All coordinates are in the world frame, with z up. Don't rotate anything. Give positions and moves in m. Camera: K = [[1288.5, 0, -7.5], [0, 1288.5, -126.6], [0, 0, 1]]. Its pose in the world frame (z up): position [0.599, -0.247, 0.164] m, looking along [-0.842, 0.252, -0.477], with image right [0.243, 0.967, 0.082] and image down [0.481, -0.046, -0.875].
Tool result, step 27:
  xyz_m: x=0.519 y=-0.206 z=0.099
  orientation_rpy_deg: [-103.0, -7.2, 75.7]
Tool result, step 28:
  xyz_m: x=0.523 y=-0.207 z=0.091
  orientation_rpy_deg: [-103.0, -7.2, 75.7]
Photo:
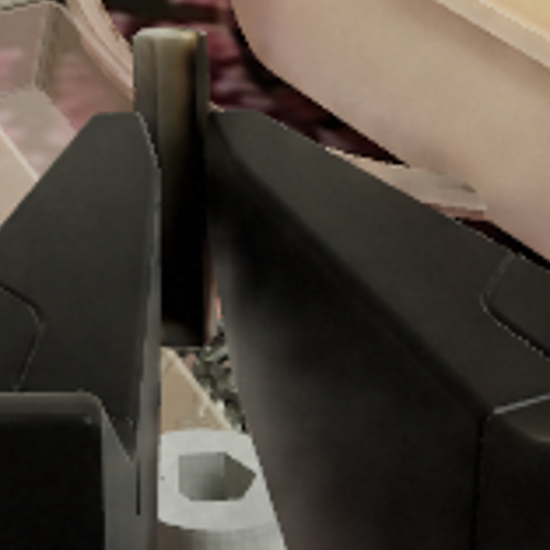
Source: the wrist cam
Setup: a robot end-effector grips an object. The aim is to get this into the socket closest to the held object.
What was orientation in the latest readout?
[-103.0, -7.2, 75.7]
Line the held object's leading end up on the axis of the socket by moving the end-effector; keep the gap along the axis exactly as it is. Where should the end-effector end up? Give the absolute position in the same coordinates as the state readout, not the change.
x=0.525 y=-0.206 z=0.092
